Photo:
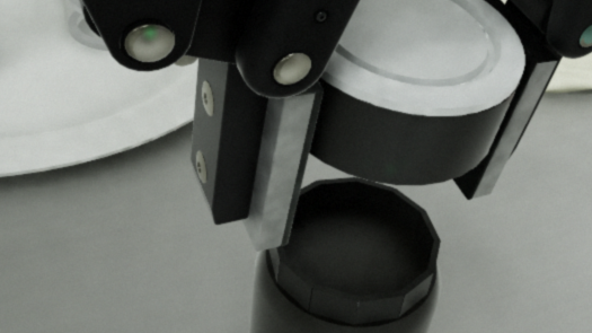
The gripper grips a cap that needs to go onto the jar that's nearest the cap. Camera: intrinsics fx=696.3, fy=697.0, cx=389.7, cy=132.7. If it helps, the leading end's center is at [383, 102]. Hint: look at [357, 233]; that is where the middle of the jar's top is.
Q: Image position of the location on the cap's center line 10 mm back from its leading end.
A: [397, 57]
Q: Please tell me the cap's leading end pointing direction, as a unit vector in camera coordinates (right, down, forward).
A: [-0.23, 0.73, 0.64]
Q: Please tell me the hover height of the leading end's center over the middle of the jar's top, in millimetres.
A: 34.0
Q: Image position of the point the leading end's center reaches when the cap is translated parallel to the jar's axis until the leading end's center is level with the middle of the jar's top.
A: [355, 234]
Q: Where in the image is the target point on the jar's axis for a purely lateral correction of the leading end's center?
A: [385, 101]
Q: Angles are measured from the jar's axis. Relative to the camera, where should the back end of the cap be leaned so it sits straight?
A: Away from the camera
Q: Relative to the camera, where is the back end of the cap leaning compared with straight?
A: Toward the camera
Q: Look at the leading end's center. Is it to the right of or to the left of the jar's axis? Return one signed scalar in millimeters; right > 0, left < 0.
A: -0.2
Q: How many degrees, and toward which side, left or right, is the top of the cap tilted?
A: 4 degrees, right
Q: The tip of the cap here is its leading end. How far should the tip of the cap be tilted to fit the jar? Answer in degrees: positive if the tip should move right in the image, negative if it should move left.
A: +4°
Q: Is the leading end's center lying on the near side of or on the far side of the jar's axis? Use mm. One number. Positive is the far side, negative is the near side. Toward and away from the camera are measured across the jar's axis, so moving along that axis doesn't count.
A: -0.4
